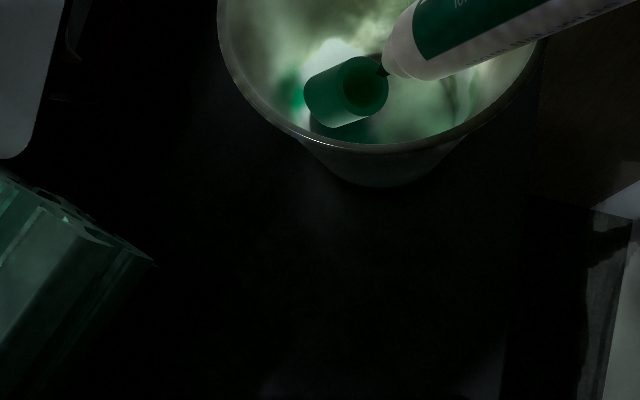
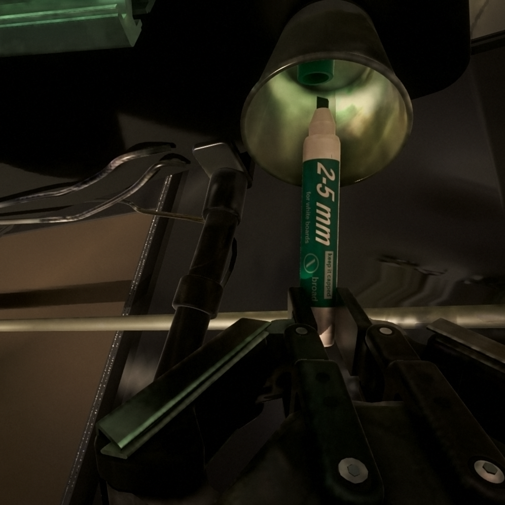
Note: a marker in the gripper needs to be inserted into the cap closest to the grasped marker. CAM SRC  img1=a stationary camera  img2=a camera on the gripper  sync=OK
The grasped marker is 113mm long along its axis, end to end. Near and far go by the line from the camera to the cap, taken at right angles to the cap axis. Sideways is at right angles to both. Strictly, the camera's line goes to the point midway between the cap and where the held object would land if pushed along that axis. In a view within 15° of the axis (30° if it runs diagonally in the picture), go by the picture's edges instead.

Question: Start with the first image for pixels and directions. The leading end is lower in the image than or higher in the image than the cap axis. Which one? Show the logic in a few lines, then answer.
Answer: Leading end at (381, 69), cap at (363, 86)
Gap along the axis ≈ 8.7 mm
Pushed straight in, it lands at (366, 75)
Its miss has a component of 9.1 px up in the image
Scale that way ≈ 3.72 px/mm
Offset = 9.1 / 3.72 = 2.4 mm
So: Higher
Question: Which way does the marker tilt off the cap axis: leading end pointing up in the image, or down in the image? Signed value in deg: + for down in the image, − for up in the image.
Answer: 3
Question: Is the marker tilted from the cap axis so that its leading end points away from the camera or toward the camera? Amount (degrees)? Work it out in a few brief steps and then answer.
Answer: Leading end at (381, 69)
30 mm back along its center line: (446, 33)
If it were straight, that would be at (455, 40)
The difference has a component of 7.0 px toward the camera
At about 4.04 px/mm, that's 7.0 / 4.04 = 1.7 mm
Its rear end leans asin(1.7 / 30) = 3° that way, so its leading end points away from the camera
So: Away, 3°
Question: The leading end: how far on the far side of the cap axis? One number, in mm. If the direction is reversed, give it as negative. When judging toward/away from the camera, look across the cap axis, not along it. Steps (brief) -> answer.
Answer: The first image: leading end at (381, 69), cap at (363, 86)
The second image: leading end at (321, 96), cap at (315, 78)
Let g be the gap along the axis, d the offset away from the first image's camera, and s the offset downward in the first image
s ≈ -2.4 mm
In the first image it looks 5.8 mm out along the axis: 0.49 g + 0.87 d + 0.02 s = 5.8
In the second image it looks 7.7 mm out along the axis: 0.93 g + 0.19 d + 0.31 s = 7.7
Solving: g = 8.7 mm, d = 1.8 mm
So: 1.8
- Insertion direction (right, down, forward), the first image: [-0.39, -0.04, 0.92]
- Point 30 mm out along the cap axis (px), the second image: (314, 144)
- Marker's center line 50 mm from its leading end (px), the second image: (318, 205)
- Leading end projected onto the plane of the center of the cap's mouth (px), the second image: (321, 77)
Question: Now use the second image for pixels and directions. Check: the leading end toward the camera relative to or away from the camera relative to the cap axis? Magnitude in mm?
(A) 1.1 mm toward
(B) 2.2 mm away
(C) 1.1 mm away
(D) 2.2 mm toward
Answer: A
